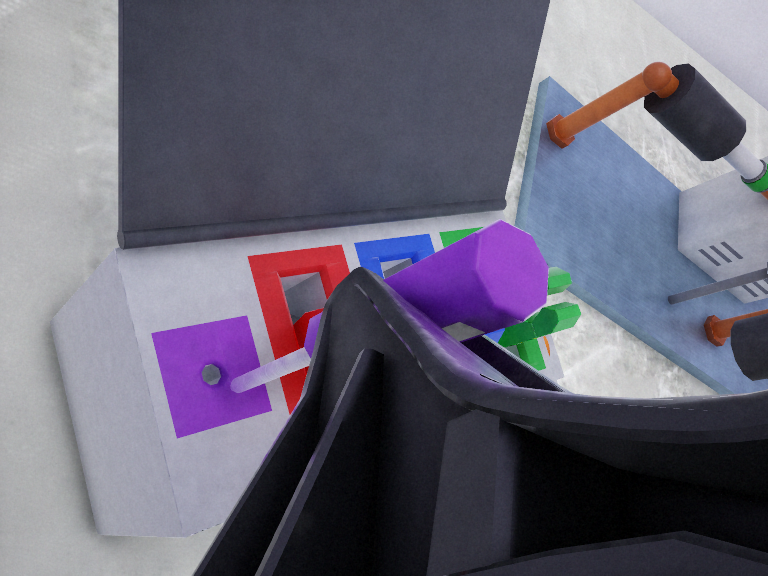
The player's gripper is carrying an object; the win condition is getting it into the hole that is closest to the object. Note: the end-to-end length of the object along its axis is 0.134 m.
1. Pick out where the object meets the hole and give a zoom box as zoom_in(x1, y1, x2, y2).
zoom_in(190, 330, 290, 430)
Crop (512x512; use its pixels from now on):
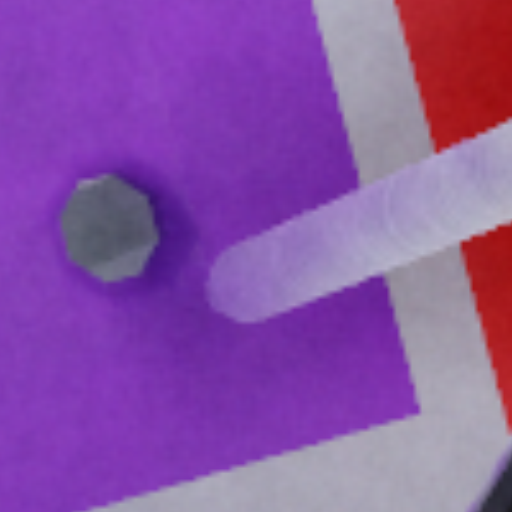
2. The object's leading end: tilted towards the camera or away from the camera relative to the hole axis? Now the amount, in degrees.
3 degrees away
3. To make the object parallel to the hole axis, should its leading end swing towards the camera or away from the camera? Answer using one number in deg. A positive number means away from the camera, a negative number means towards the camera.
-3
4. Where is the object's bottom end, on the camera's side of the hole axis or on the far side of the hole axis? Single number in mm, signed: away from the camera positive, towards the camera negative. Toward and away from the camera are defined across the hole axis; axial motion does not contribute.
3.5
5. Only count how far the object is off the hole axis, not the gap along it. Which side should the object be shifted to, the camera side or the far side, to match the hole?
The camera side, 3.5 mm.
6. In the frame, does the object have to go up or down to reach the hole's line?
It has to go up in the frame.
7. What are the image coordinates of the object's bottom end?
(224, 292)
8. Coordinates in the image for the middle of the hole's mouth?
(122, 222)
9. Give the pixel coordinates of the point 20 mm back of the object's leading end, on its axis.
(344, 242)
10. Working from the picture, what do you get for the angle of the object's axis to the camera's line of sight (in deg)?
22
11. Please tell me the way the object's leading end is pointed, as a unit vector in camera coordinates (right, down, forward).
[-0.53, 0.27, 0.80]
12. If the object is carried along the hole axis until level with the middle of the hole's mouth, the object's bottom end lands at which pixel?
(208, 298)
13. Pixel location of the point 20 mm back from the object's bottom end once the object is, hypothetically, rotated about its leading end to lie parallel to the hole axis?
(363, 239)
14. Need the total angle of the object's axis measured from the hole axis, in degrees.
3
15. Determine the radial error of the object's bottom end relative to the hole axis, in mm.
7.5
